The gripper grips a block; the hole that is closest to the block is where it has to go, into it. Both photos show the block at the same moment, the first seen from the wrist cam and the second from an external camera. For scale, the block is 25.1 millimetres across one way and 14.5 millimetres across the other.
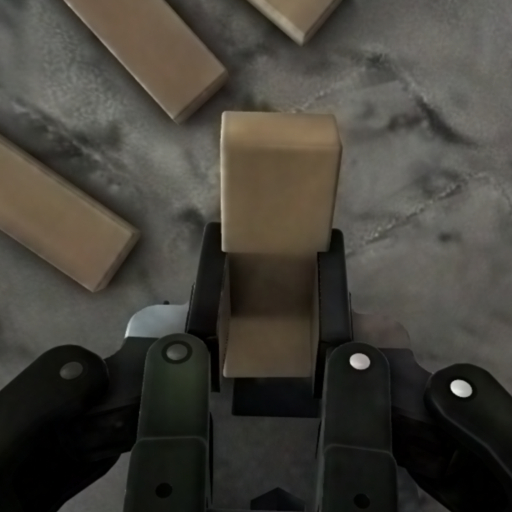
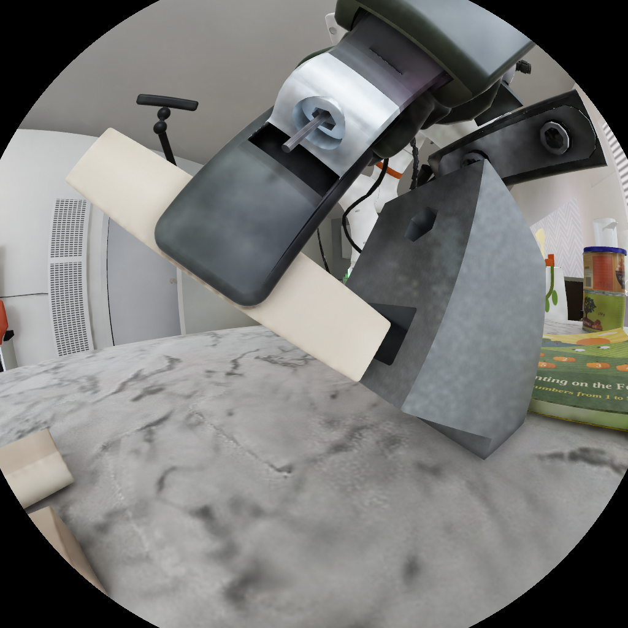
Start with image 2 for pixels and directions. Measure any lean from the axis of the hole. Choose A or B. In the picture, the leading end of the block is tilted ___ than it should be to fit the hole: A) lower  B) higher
A
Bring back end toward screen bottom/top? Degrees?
Toward screen bottom, 5.8°
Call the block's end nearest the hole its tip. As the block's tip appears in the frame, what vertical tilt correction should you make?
Tip tilted up
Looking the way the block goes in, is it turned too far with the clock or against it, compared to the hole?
Against it
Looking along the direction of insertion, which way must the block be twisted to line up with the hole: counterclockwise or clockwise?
clockwise
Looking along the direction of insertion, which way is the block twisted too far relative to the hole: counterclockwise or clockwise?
counterclockwise
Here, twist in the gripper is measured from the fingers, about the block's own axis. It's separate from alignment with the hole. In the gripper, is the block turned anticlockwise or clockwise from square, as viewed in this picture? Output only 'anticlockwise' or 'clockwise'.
anticlockwise
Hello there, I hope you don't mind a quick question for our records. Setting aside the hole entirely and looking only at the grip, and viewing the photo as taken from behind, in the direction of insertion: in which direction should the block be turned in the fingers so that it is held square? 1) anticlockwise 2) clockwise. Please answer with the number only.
2
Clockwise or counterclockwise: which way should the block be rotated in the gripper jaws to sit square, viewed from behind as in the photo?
Clockwise
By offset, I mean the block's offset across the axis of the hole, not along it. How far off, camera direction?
4 mm too close to the camera.
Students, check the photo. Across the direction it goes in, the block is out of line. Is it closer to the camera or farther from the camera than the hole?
Closer
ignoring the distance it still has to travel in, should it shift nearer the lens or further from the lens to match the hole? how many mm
further from the lens, 4 mm
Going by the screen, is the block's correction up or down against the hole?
The correction is up on the screen.
